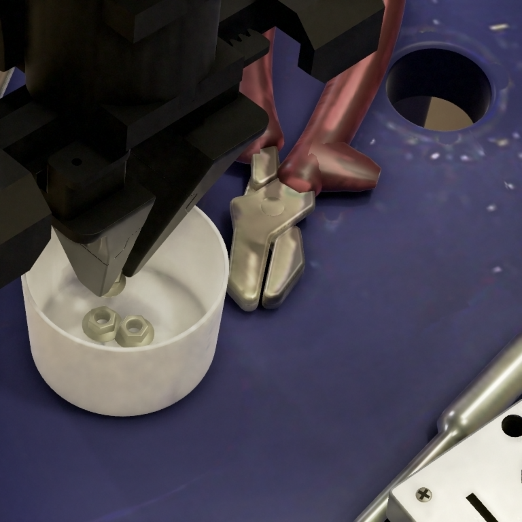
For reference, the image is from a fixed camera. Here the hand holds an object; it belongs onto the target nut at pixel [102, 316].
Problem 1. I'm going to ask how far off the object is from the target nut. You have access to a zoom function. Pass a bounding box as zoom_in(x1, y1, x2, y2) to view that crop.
zoom_in(50, 230, 160, 340)
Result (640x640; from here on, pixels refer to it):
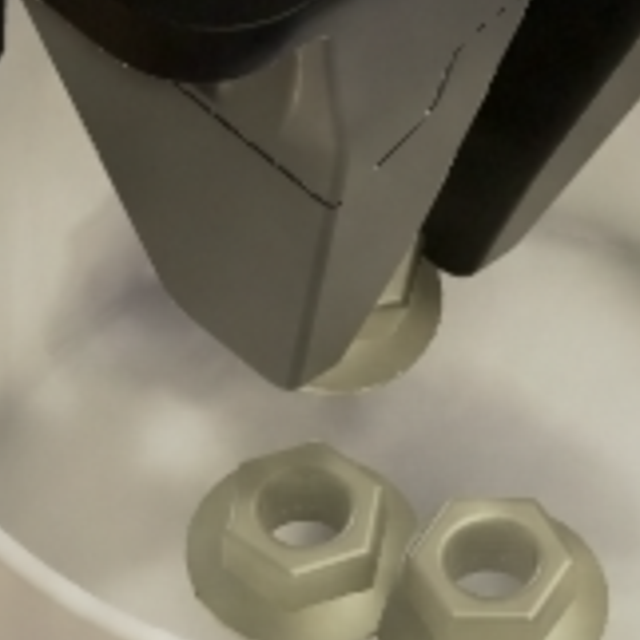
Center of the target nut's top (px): (306, 506)
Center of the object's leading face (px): (321, 290)
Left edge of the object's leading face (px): (202, 273)
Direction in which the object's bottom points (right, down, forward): [-0.31, 0.49, 0.82]
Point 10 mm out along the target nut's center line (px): (308, 411)
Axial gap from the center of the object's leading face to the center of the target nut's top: 14.8 mm
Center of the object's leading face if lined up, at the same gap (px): (309, 365)
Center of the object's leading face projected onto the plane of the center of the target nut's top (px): (317, 432)

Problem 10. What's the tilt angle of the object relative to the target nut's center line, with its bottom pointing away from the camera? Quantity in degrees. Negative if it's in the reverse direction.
4.6

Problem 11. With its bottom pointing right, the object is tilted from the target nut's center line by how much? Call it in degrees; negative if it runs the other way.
-13.5

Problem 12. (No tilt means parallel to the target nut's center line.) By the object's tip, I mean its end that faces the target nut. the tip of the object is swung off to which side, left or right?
left

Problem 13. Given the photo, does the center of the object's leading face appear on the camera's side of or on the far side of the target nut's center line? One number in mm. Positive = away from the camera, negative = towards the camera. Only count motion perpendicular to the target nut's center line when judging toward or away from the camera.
5.3

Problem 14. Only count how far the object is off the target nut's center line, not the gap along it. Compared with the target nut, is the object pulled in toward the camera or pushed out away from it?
Pushed out

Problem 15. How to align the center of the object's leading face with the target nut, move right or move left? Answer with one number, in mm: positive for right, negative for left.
-0.6
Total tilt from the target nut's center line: 14.2 degrees
